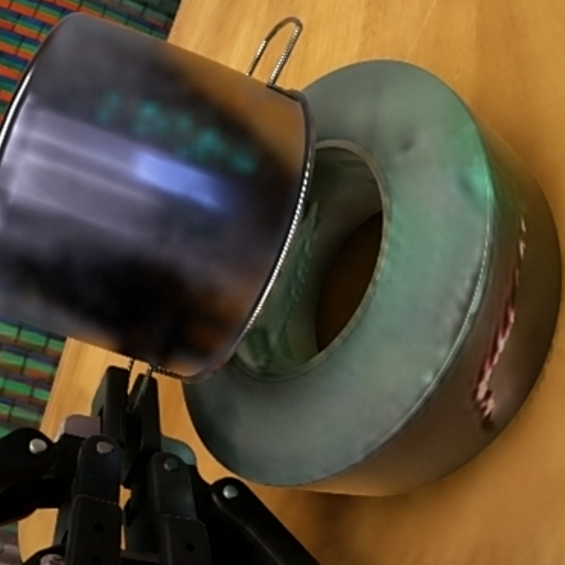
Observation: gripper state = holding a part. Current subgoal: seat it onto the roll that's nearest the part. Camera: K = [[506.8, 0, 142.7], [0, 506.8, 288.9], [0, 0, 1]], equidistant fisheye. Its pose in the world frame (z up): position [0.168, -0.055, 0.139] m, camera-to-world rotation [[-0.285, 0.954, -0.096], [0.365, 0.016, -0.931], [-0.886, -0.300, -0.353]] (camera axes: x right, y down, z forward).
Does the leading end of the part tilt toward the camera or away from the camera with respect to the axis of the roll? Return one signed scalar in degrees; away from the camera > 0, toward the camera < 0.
-12
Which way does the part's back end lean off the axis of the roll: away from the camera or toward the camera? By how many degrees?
Away, 12°
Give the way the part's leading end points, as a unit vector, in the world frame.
[0.03, 0.21, -0.98]
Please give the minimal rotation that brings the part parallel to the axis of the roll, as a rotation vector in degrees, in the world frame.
[-12, 2, 0]
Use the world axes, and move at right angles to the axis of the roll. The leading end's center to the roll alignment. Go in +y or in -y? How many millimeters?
+y, 5.8 mm
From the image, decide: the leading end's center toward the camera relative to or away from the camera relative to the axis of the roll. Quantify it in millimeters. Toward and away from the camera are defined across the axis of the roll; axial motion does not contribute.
Away, 5.6 mm
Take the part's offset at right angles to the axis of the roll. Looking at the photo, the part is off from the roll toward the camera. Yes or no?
No
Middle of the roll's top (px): [291, 254]
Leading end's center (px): [234, 233]
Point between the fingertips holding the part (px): [123, 391]
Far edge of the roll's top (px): [206, 218]
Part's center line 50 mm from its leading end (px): [78, 175]
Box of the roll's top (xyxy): [178, 57, 492, 485]
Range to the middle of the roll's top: 16.1 cm
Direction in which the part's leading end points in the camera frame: [0.93, 0.33, 0.15]
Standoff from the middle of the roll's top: 18.9 mm
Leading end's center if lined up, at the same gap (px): [244, 233]
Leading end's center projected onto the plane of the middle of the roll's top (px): [281, 254]
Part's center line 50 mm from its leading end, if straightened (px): [82, 172]
